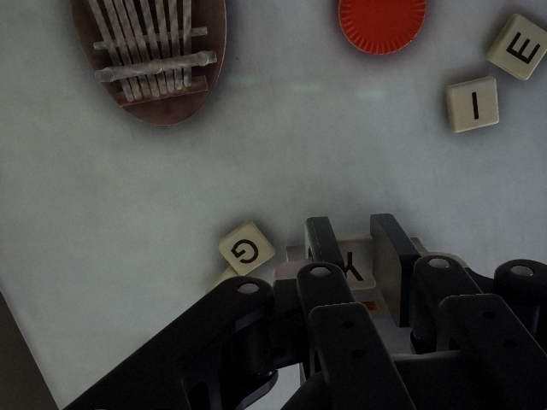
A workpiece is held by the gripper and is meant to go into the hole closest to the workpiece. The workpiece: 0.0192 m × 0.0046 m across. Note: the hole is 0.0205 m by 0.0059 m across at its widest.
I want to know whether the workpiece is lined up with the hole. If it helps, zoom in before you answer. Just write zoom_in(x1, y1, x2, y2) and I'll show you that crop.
zoom_in(290, 200, 410, 320)
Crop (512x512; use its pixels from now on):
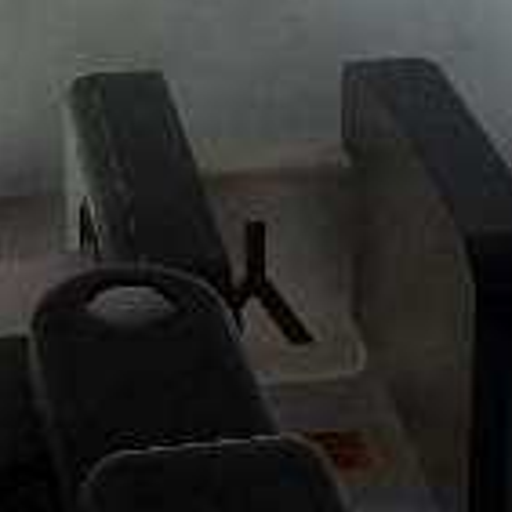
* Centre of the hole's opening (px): (241,456)
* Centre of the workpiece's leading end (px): (244,375)
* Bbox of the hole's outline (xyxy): [112, 429, 374, 484]
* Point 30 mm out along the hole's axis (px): (235,114)
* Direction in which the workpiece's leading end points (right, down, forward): [0.04, 0.93, 0.36]
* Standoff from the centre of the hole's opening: 0.60 cm
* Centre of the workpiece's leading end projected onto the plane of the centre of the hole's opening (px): (245,440)
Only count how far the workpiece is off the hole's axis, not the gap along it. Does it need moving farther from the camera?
No.
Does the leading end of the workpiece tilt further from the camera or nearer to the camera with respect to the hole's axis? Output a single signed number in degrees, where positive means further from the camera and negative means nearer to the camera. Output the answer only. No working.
+2
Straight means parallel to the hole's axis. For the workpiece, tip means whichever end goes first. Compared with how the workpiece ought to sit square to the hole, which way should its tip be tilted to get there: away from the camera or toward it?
Toward it
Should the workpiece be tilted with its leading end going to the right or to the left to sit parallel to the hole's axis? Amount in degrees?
1° right
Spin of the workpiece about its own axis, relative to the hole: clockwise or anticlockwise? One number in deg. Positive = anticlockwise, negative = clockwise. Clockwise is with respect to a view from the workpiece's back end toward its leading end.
+1
